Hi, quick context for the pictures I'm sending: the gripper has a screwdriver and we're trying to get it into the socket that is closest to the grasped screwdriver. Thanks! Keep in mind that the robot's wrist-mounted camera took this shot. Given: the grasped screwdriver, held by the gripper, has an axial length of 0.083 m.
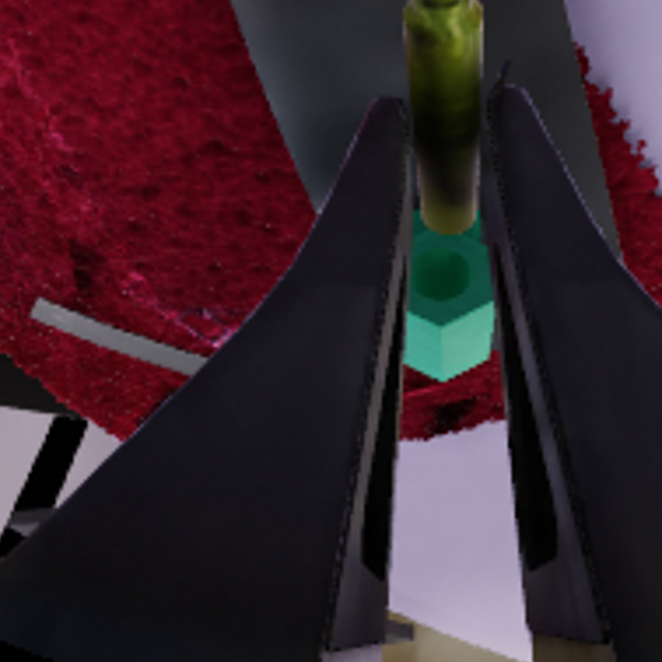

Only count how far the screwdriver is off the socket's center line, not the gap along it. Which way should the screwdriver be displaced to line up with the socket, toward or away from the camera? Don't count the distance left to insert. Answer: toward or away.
toward
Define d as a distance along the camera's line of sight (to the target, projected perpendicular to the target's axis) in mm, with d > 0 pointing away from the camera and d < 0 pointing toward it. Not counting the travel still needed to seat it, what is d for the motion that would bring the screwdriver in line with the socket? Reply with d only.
-2.2
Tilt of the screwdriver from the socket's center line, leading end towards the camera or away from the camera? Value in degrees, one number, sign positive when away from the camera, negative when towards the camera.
-3.6
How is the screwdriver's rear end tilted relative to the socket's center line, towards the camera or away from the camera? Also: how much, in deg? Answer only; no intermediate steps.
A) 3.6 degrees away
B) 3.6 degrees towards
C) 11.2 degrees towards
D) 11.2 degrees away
A
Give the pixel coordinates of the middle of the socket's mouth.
[440, 274]
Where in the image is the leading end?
[449, 215]
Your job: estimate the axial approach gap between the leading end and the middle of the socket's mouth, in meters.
0.0216 m
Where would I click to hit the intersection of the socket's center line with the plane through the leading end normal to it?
[438, 227]
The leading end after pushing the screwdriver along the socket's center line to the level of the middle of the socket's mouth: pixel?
[449, 264]
